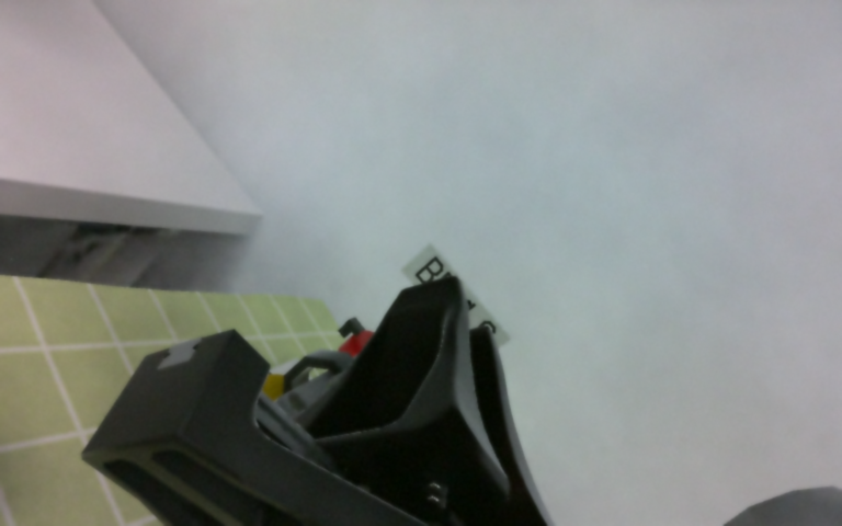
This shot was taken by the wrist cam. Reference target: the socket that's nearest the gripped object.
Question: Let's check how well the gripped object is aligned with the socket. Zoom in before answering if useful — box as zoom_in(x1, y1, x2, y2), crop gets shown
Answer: zoom_in(240, 340, 350, 450)
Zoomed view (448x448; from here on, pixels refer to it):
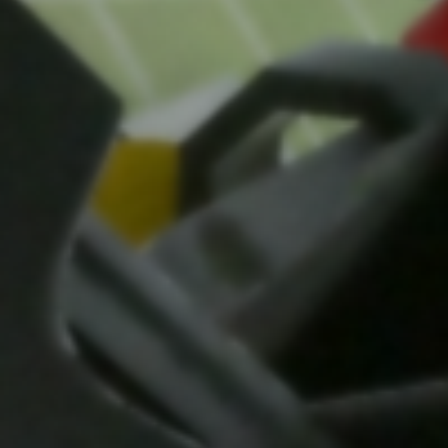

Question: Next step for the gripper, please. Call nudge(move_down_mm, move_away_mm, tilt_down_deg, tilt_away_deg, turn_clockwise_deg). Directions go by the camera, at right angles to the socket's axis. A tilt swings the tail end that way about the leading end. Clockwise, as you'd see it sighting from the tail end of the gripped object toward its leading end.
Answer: nudge(-2.8, -2.3, -15, -3, 0)
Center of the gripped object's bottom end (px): (352,196)
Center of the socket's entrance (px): (234,253)
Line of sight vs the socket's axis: 57 degrees
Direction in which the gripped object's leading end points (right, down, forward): [-0.88, 0.44, 0.20]
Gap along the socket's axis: 10.0 mm
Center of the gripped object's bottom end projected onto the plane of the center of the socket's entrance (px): (268,268)
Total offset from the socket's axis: 3.6 mm
